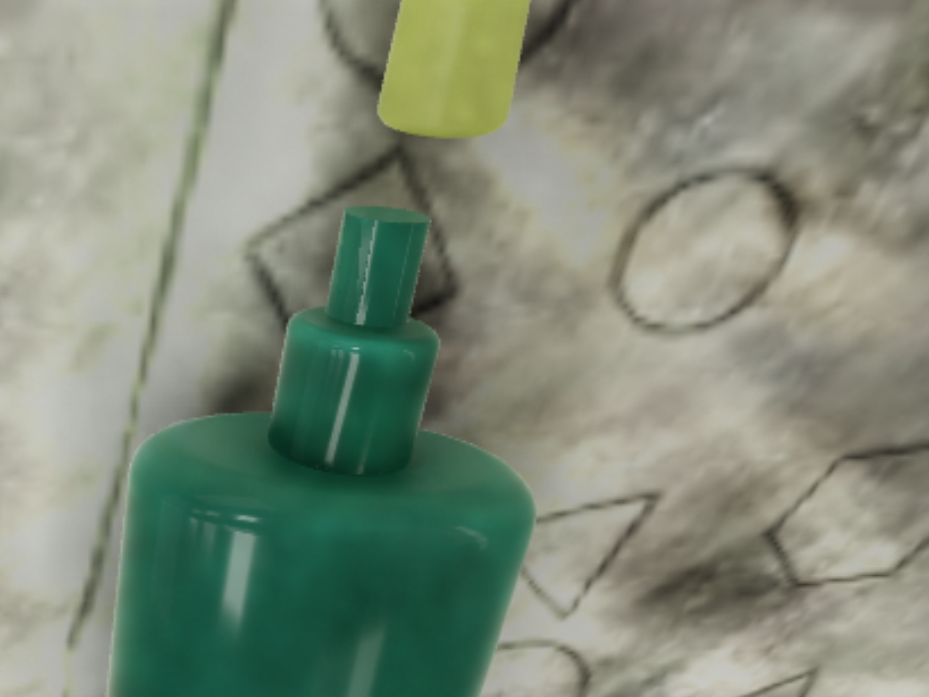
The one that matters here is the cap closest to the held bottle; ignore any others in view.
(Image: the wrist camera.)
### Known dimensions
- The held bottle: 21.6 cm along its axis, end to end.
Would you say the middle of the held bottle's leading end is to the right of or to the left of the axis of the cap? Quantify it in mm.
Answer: Left, 3.2 mm

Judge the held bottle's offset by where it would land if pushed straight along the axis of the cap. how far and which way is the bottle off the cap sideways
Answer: 3.2 mm left

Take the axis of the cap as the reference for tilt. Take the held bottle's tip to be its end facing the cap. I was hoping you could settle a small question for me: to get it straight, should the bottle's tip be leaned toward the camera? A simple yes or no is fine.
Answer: Yes

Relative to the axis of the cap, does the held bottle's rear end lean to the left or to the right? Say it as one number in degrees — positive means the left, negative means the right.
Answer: 1

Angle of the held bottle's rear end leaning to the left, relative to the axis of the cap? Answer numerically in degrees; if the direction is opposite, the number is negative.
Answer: 1

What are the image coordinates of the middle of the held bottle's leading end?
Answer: (387, 214)

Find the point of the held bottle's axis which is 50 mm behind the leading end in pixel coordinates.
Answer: (301, 634)

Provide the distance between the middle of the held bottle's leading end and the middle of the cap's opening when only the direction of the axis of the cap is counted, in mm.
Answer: 8.8 mm

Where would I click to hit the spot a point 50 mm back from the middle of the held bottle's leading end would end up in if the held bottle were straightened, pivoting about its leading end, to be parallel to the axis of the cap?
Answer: (314, 603)

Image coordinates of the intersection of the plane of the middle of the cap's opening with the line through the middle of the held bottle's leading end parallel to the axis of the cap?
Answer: (404, 119)
